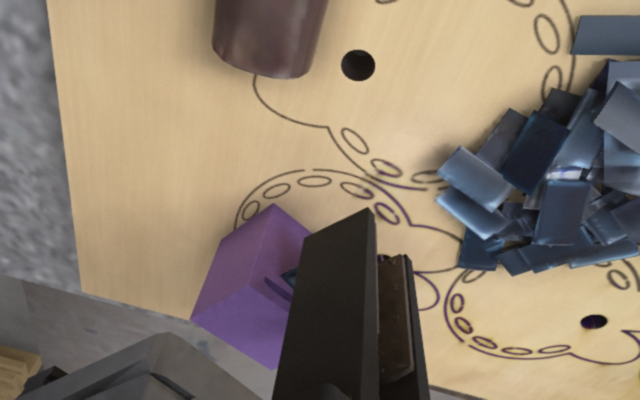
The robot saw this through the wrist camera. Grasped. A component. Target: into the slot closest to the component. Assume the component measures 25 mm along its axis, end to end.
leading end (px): (293, 288)
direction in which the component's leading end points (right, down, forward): [-0.80, 0.48, 0.35]
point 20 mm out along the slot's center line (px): (322, 271)
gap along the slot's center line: 1 mm

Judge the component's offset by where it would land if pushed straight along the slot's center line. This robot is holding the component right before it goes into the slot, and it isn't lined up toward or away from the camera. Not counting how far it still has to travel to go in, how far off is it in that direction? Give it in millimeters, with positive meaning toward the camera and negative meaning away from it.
-5 mm

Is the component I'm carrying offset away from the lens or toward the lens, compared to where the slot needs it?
It's offset away from the lens.

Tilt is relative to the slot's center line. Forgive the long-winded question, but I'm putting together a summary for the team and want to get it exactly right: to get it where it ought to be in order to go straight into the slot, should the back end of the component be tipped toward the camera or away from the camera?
Toward

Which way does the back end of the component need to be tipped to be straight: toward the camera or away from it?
The back end needs to be tipped toward the camera.
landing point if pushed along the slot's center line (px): (291, 289)
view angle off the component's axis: 62.0°
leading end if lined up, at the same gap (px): (284, 292)
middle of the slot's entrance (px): (282, 293)
